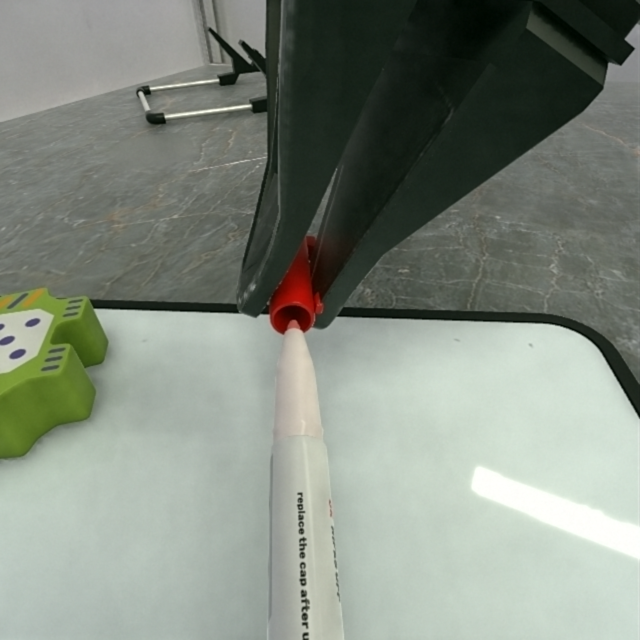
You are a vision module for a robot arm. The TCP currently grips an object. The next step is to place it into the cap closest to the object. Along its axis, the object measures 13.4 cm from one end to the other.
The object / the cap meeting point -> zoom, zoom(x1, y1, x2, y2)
zoom(200, 260, 370, 430)
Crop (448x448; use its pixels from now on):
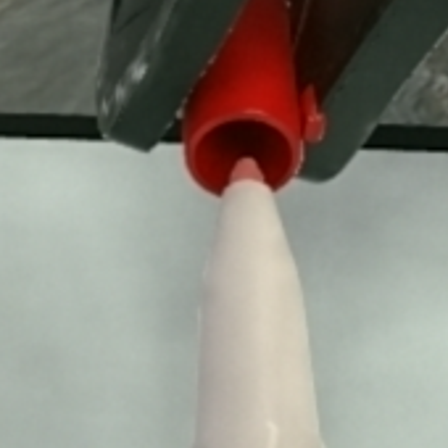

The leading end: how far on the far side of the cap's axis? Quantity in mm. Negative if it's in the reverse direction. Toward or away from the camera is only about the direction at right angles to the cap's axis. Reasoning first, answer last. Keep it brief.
Leading end at (246, 162), cap at (243, 158)
Gap along the axis ≈ 0.4 mm
Pushed straight in, it lands at (246, 159)
Its miss has a component of 1.6 px away from the camera
Scale that way ≈ 8.63 px/mm
Offset = 1.6 / 8.63 = 0.2 mm
Answer: 0.2

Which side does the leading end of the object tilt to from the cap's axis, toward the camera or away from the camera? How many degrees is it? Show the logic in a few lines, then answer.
If it were straight, the object would be seen about 40° from end-on
It's seen about 44° from end-on
Its rear end leans 44 - 40 = 4° away from the camera, so its leading end points toward the camera
Answer: Toward, 4°
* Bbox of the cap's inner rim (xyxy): [193, 119, 292, 195]
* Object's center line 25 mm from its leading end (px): (256, 402)
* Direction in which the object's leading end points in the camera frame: [-0.07, -0.69, 0.72]
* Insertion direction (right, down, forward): [-0.09, -0.64, 0.76]
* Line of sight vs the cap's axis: 40°
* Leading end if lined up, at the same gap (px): (243, 160)
